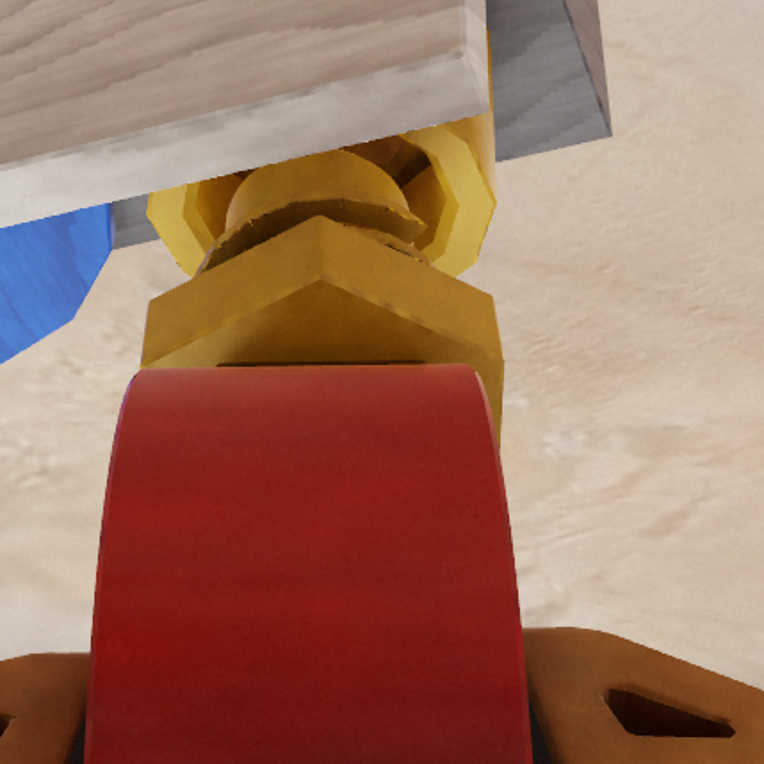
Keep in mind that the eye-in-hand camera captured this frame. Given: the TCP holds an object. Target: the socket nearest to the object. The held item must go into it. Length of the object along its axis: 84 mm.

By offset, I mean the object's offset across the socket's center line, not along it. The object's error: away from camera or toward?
Toward the camera.
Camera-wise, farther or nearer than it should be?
Nearer
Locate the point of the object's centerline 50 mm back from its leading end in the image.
[328, 682]
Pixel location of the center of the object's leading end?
[318, 215]
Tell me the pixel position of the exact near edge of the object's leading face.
[321, 138]
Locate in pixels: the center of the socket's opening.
[319, 210]
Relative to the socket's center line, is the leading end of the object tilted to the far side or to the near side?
far side
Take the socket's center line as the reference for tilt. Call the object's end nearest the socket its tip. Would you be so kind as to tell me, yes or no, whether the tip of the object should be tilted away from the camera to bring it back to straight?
No
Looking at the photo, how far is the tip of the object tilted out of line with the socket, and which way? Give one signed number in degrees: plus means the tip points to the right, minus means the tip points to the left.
-2°
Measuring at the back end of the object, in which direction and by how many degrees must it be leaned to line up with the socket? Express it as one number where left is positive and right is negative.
+2°
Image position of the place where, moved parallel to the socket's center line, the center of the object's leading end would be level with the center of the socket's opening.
[320, 179]
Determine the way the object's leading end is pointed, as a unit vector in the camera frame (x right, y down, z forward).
[0.01, -0.51, 0.86]
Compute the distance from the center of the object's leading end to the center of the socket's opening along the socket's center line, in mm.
4 mm
